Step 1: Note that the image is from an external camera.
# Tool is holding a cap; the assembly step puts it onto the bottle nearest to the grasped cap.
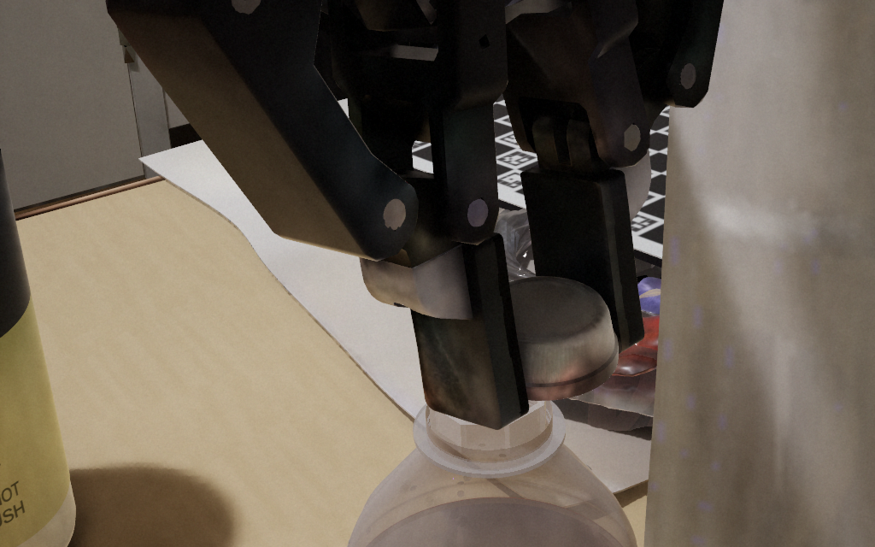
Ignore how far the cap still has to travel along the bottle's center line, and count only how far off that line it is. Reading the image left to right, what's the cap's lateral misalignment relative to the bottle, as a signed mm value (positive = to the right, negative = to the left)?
+11.0 mm
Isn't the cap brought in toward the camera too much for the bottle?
Yes
